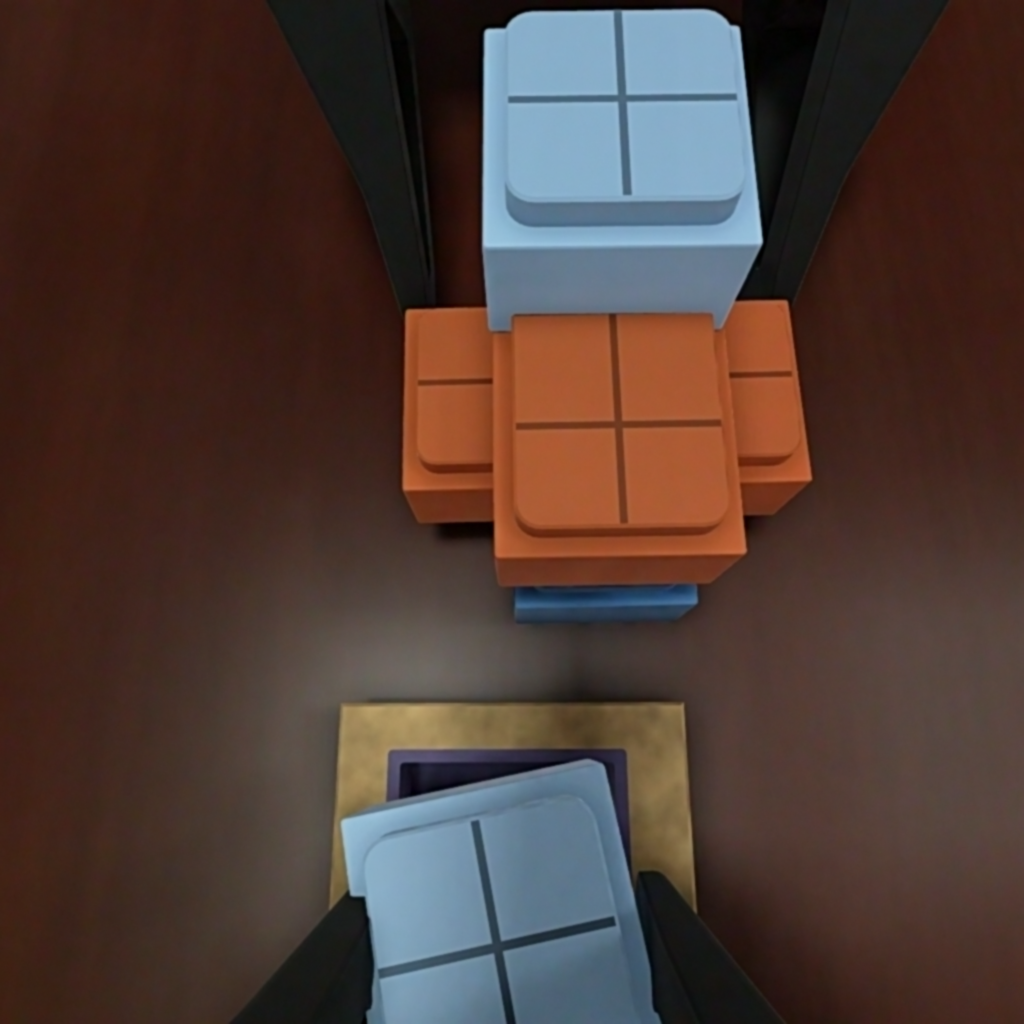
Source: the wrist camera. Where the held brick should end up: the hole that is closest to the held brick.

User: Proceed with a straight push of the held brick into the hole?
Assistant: Not yet. Turn the held brick 11 degrees clockwise, as seen from its back end. Then slide it straight in.
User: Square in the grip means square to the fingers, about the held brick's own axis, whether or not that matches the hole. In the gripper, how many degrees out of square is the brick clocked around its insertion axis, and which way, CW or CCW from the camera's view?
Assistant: 12° CCW
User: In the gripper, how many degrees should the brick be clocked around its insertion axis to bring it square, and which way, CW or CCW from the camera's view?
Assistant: 12° CW
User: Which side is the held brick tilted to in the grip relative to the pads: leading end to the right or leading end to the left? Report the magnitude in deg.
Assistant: 0 degrees
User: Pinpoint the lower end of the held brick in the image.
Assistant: x=503, y=901
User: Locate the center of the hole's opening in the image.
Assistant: x=507, y=878
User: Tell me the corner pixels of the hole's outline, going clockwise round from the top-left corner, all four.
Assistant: x=400, y=762, x=614, y=761, x=623, y=1003, x=391, y=1003
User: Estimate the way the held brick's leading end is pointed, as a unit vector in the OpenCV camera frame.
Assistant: [0.02, 0.28, 0.96]
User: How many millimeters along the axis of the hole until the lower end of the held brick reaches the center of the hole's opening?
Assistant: Unclear when looking along the axis: roughly 10 to 24 mm. A side view would settle it.
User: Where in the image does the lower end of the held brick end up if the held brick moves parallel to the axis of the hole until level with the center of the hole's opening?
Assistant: x=505, y=879
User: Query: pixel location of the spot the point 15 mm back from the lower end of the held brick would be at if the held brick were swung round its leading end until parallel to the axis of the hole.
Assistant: x=500, y=927
